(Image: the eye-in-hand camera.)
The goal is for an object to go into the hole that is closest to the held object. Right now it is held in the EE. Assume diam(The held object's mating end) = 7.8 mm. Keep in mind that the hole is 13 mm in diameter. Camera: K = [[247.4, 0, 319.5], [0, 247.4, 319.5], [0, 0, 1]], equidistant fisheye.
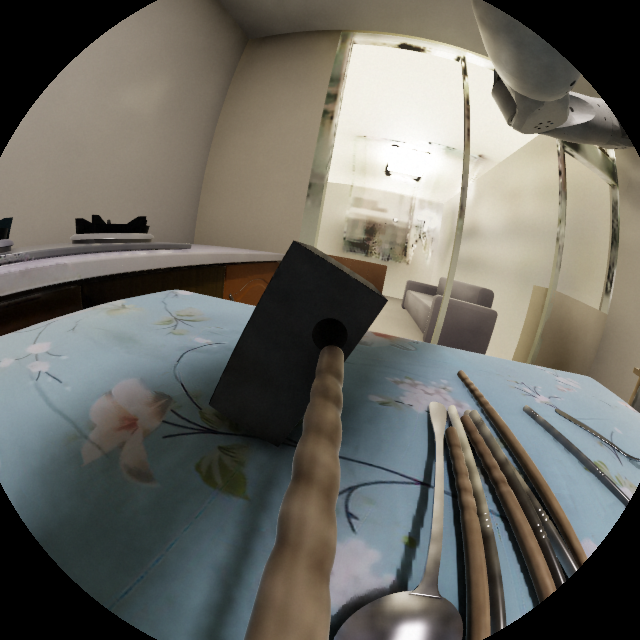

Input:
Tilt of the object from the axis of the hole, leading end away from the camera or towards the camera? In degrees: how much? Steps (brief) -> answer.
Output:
Leading end at (331, 355)
30 mm back along its center line: (324, 410)
If it were straight, that would be at (323, 409)
The difference has a component of 0.5 px away from the camera
At about 3.75 px/mm, that's 0.5 / 3.75 = 0.1 mm
Its tail end leans asin(0.1 / 30) = 0° that way
So: 0 degrees

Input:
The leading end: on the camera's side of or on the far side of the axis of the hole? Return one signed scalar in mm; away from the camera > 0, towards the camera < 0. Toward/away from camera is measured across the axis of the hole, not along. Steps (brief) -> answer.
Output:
Leading end at (331, 355), hole at (329, 335)
Gap along the axis ≈ 11.8 mm
Pushed straight in, it lands at (333, 343)
Its miss has a component of 6.8 px away from the camera
Scale that way ≈ 2.58 px/mm
Offset = 6.8 / 2.58 = 2.6 mm
So: +2.6

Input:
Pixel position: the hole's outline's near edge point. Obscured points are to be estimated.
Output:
(332, 318)

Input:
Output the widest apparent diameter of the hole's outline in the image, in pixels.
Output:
36 px

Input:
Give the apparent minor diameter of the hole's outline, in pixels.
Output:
34 px

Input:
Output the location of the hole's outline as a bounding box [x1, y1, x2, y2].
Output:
[312, 318, 347, 352]

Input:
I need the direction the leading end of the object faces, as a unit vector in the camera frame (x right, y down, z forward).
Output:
[0.10, -0.26, 0.96]

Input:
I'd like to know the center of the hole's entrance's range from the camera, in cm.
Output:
9.0 cm
